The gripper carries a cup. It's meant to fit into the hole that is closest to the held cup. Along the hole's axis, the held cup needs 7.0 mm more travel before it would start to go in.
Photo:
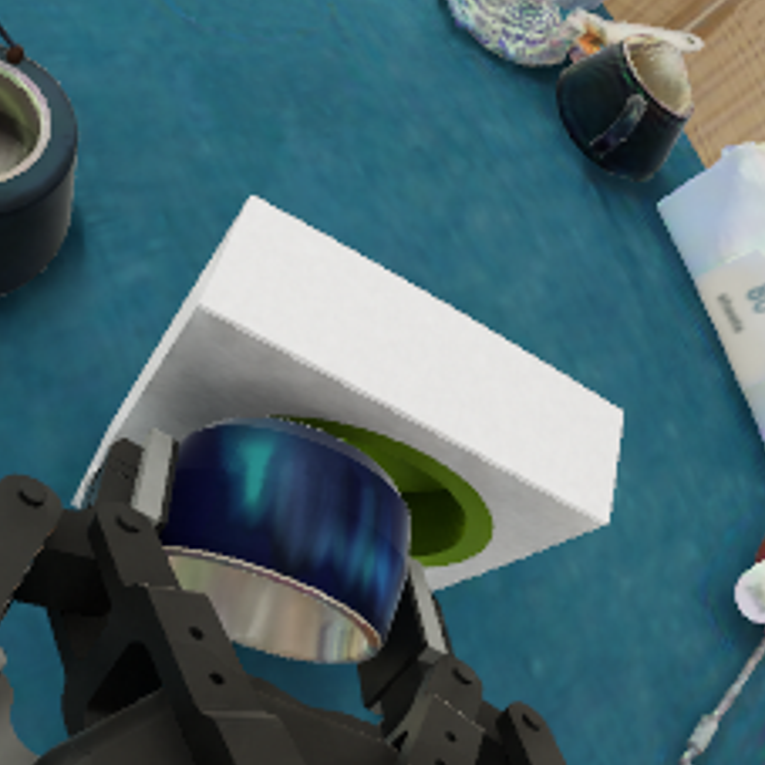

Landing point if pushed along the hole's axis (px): [307, 448]
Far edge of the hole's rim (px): [329, 543]
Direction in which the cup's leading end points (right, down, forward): [0.32, -0.81, 0.50]
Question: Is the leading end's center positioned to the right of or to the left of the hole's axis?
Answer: Left
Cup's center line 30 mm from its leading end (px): [258, 586]
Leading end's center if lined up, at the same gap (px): [339, 524]
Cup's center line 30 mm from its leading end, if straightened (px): [257, 585]
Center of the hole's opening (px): [347, 501]
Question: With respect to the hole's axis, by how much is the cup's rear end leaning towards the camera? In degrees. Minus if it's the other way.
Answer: 0
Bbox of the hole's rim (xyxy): [232, 433, 466, 557]
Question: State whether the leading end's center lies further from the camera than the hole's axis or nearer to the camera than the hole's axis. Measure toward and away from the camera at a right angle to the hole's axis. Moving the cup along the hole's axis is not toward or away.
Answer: Nearer
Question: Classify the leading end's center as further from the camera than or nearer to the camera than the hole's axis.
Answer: Nearer
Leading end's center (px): [298, 473]
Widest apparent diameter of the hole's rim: 245 px
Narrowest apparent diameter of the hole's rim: 104 px
